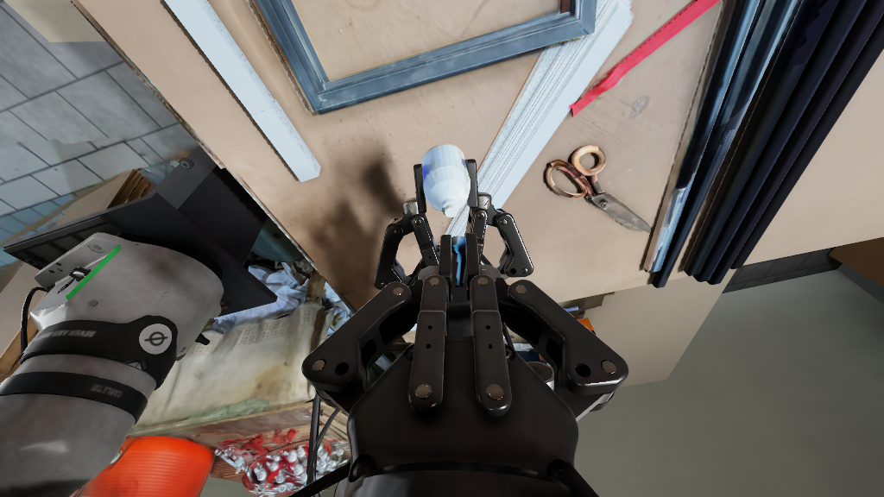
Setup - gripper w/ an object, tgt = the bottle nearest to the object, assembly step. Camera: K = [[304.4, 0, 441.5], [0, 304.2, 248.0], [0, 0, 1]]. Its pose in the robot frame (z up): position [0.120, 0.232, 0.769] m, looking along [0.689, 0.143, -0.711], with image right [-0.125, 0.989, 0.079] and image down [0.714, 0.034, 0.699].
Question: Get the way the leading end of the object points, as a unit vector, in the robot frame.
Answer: [-0.25, 0.11, -0.96]

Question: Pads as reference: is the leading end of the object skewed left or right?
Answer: right

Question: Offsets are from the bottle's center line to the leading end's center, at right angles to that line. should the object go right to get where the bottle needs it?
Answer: no

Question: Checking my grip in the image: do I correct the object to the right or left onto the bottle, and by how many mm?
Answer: Left, 2 mm

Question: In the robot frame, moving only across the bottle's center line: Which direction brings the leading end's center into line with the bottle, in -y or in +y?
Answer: -y

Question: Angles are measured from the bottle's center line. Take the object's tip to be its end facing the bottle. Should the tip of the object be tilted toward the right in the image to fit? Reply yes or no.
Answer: no

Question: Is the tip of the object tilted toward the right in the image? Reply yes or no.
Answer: yes

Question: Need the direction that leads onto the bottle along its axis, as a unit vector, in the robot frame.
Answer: [0.00, 0.00, -1.00]

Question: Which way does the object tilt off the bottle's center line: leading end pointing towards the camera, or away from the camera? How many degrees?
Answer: towards, 12.3 degrees

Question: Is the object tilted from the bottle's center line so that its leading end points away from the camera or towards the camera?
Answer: towards
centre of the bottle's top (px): [451, 212]
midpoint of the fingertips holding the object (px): [458, 245]
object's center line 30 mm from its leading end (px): [456, 283]
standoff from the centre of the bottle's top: 3.1 cm
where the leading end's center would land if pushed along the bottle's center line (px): [453, 212]
